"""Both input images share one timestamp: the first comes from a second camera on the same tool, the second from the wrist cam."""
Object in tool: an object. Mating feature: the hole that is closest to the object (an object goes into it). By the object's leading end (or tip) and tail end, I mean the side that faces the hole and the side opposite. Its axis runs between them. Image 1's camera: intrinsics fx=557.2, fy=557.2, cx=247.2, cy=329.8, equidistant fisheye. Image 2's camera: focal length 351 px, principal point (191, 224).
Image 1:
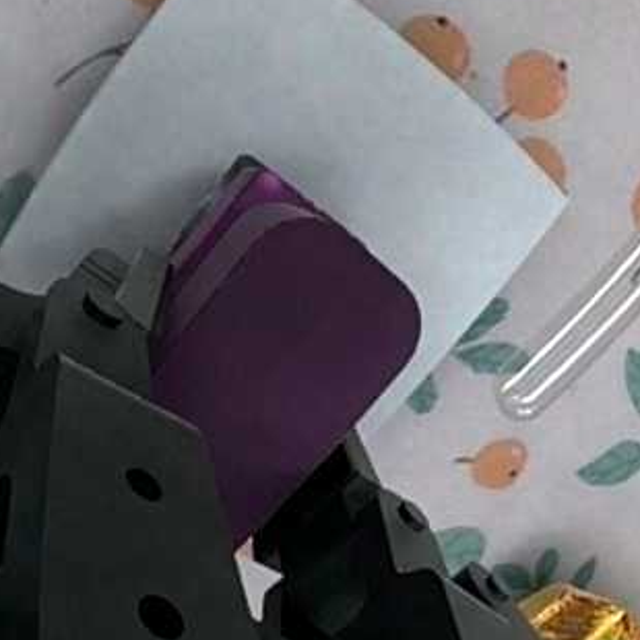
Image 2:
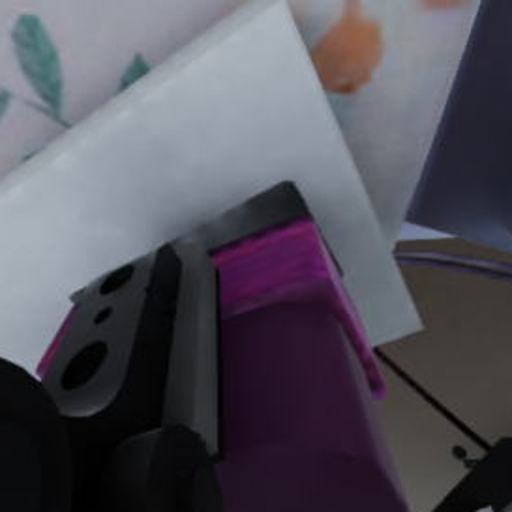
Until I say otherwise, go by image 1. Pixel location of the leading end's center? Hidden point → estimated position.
(212, 335)

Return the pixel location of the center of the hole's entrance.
(216, 319)

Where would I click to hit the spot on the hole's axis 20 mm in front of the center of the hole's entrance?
(209, 352)

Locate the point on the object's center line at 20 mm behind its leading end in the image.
(221, 372)

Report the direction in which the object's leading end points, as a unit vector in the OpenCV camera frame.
[-0.13, -0.31, 0.94]

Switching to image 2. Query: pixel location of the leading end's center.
(206, 313)

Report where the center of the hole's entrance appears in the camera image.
(203, 287)

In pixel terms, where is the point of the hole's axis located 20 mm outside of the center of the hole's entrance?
(206, 351)

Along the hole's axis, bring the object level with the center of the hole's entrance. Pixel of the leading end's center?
(204, 286)

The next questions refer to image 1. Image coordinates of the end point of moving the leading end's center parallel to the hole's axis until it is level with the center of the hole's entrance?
(215, 321)

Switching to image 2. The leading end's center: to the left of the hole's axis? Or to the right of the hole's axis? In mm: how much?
0 mm

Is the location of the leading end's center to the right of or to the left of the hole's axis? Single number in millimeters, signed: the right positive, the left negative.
0

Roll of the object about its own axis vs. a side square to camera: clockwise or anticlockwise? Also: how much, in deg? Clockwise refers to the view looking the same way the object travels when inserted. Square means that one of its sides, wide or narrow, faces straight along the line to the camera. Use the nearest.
Anticlockwise, 35°

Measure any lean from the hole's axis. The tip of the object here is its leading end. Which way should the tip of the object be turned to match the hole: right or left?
Left

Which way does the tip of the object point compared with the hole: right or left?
Right

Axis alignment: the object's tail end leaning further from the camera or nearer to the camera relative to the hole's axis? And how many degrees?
Nearer, 2°

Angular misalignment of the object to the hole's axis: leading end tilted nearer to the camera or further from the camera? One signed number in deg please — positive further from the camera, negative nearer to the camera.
+2

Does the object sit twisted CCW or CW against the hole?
It sits twisted 2° CW.

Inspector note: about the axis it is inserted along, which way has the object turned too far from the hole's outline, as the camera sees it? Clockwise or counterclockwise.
clockwise
